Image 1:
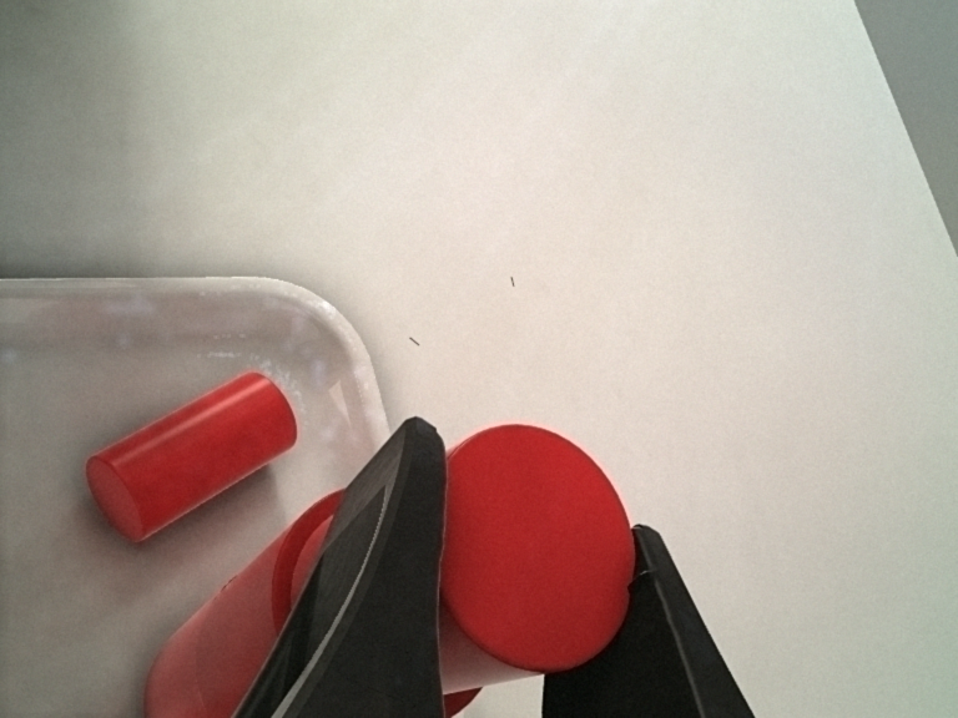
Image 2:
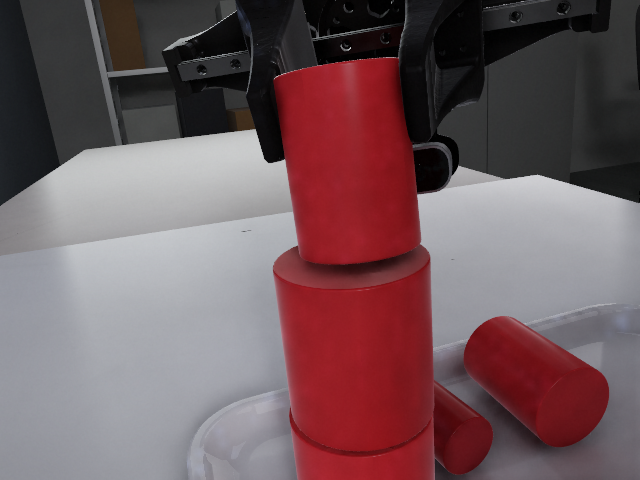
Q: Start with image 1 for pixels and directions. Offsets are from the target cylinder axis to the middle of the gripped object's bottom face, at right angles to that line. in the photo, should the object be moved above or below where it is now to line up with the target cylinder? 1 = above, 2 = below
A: 1
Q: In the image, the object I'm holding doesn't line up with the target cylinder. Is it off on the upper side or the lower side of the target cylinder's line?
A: lower
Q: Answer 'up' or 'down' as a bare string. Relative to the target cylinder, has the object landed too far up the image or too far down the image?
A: down
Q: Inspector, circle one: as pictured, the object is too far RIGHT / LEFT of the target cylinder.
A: Left
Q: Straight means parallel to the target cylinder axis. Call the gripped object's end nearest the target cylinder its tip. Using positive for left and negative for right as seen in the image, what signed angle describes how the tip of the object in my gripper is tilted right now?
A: 2.5°
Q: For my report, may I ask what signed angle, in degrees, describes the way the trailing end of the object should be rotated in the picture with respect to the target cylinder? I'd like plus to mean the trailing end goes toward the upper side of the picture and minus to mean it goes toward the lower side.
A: +5.5°
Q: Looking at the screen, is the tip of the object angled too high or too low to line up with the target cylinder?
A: Too high
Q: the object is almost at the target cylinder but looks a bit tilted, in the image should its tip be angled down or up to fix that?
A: its tip should be angled down.
